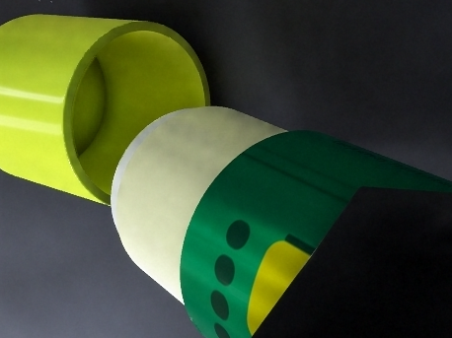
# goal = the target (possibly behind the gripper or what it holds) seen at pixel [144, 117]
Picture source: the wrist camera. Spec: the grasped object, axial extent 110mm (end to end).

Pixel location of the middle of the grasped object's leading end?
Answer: (186, 186)
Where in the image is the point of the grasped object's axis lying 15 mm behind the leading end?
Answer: (241, 219)
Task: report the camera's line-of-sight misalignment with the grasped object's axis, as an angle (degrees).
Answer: 35
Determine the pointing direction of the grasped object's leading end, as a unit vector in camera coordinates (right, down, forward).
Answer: [-0.62, -0.29, 0.73]
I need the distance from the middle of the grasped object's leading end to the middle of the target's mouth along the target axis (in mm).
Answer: 13.4
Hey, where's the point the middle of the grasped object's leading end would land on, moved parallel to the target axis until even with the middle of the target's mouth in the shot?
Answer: (128, 171)
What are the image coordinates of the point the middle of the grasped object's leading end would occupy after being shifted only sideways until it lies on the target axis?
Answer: (203, 128)
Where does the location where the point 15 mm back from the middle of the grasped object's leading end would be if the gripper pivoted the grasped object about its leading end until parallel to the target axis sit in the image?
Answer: (262, 206)
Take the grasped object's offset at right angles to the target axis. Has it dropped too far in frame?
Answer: Yes
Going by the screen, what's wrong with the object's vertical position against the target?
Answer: It's low
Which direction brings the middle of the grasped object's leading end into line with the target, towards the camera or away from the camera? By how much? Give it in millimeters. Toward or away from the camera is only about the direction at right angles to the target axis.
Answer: 0.8 mm away
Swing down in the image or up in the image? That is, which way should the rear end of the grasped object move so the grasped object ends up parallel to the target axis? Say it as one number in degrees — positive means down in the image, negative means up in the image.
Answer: -8
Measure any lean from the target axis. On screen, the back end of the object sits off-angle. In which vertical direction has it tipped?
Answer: Down
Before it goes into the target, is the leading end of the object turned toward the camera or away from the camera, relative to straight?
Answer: away
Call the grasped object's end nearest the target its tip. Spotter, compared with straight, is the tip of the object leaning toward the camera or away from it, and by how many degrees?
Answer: Away from the camera, 12°
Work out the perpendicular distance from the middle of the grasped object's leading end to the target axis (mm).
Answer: 9.2
